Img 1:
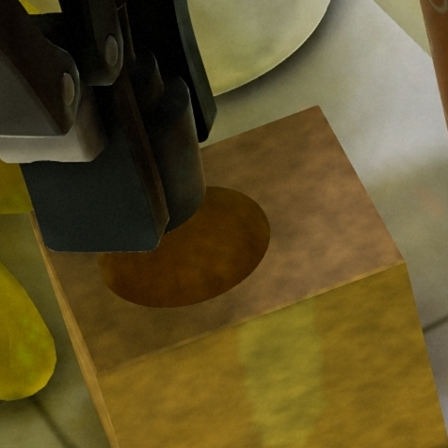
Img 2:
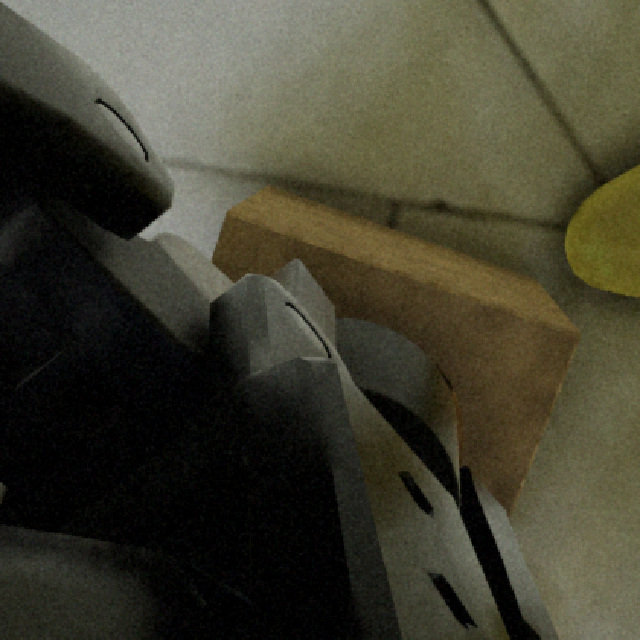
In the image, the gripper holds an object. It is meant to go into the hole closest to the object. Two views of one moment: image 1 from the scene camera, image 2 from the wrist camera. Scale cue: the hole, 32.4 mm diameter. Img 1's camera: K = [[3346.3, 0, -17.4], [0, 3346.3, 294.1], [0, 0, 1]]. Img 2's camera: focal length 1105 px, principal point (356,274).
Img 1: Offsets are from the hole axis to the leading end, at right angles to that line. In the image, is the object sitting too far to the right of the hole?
No

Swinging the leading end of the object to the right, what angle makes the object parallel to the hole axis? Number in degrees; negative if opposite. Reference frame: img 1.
5

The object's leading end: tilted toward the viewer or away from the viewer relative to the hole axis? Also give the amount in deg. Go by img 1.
1 deg toward

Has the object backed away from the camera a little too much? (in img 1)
No

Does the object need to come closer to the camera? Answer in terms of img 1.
No.

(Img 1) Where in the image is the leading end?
(132,197)

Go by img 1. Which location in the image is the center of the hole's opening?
(183,245)

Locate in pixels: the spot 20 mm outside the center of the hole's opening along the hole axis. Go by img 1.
(158,164)

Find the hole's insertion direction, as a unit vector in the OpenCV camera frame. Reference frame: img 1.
[0.26, 0.72, 0.65]

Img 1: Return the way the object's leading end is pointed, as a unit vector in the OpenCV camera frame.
[0.18, 0.75, 0.63]

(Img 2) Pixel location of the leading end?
(342,424)

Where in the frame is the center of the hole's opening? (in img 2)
(343,438)

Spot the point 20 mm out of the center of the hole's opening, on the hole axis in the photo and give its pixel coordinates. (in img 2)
(335,488)

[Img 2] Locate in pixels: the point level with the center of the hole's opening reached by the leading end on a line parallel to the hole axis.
(348,390)

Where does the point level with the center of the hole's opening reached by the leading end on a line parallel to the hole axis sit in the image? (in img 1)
(152,263)
